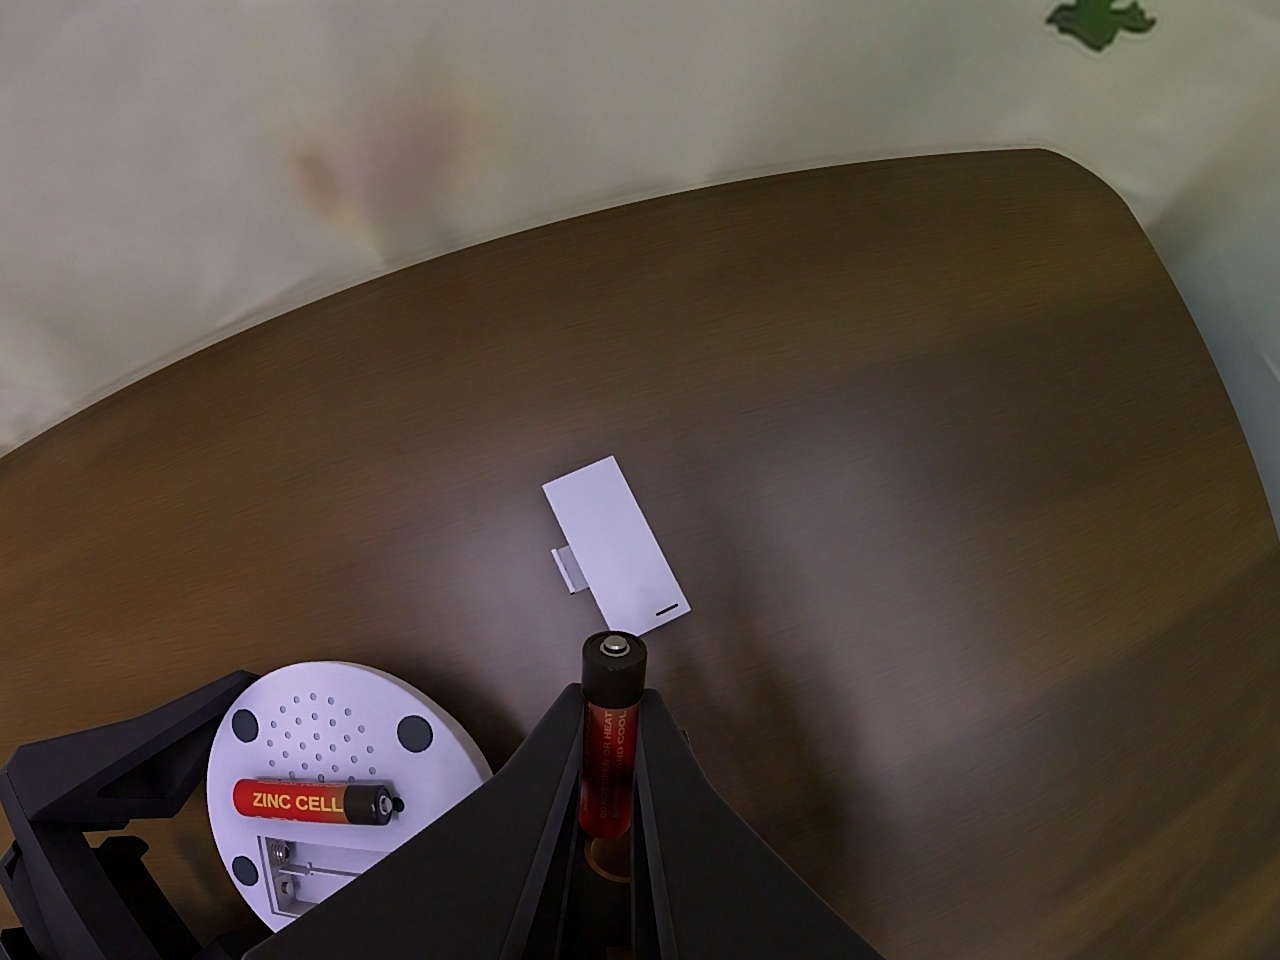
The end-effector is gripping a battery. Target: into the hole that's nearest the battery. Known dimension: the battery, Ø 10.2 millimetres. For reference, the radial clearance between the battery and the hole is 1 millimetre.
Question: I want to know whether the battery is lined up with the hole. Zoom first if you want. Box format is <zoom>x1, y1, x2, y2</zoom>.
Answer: <zoom>480, 670, 730, 920</zoom>
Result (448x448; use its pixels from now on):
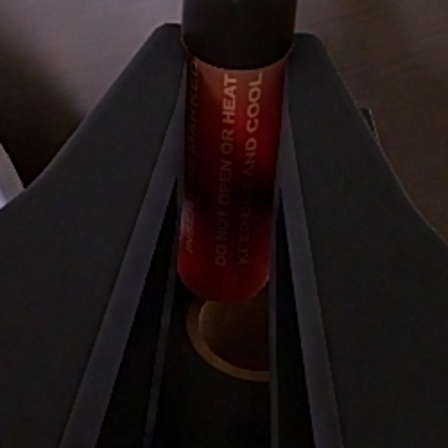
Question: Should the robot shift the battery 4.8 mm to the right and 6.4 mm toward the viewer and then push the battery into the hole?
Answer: Not yet. Swing the battery's rear end 6° to the right, pivoting on its leading end. Then make that move, and push it straight in.
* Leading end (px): (224,269)
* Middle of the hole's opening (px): (256,326)
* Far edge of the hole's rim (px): (265,285)
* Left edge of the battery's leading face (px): (178,261)
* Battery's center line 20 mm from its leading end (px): (231,146)
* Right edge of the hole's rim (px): (312,338)
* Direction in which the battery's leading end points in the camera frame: [-0.07, 0.94, 0.35]
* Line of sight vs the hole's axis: 38°
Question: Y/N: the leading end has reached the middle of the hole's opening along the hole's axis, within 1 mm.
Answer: Yes
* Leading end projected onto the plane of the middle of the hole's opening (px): (223,273)
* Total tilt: 6°
